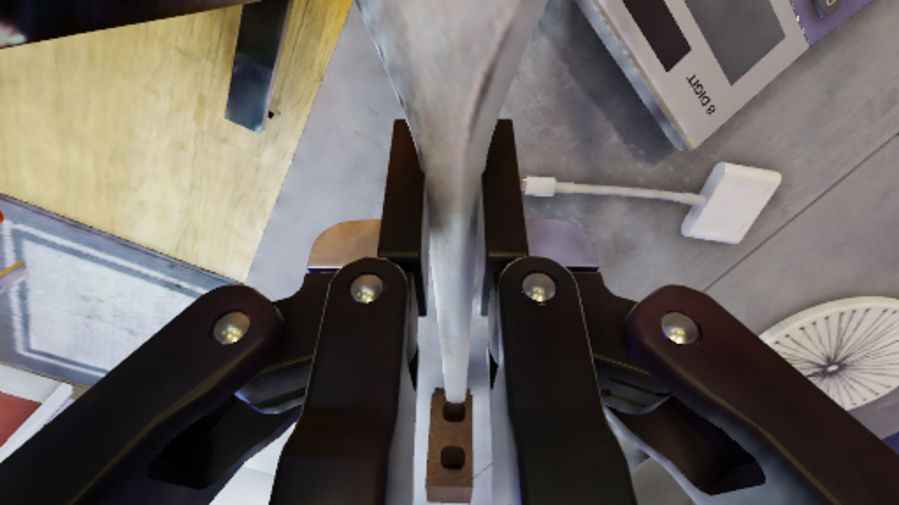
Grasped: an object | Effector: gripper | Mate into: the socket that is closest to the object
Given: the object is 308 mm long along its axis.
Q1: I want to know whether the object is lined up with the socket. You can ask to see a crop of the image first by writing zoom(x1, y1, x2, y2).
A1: zoom(370, 310, 550, 490)
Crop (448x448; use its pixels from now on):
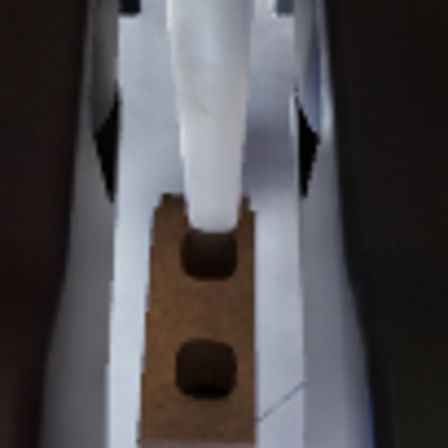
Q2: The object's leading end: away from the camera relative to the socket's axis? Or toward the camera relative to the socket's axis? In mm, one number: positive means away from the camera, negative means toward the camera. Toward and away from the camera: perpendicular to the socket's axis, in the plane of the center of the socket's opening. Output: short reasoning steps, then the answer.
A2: Leading end at (213, 211), socket at (209, 254)
Gap along the axis ≈ 10.2 mm
Pushed straight in, it lands at (212, 231)
Its miss has a component of 23.2 px away from the camera
Scale that way ≈ 4.38 px/mm
Offset = 23.2 / 4.38 = 5.3 mm
So: 5.3
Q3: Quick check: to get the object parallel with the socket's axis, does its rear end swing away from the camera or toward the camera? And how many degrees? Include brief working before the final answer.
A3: Leading end at (213, 211)
50 mm back along its center line: (212, 134)
If it were straight, that would be at (217, 94)
The difference has a component of 37.8 px toward the camera
At about 4.95 px/mm, that's 37.8 / 4.95 = 7.6 mm
Its rear end leans asin(7.6 / 50) = 9° that way, so its leading end points away from the camera
So: away, 9°
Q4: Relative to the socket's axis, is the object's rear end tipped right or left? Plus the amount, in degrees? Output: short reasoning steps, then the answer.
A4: Leading end at (213, 211)
50 mm back along its center line: (212, 134)
If it were straight, that would be at (217, 94)
The difference has a component of 4.4 px left
At about 5.5 px/mm, that's 4.4 / 5.5 = 0.8 mm
Its rear end leans asin(0.8 / 50) = 1° that way, so its leading end points right
So: left, 1°
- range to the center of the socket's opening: 24.8 cm
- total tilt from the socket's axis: 9°
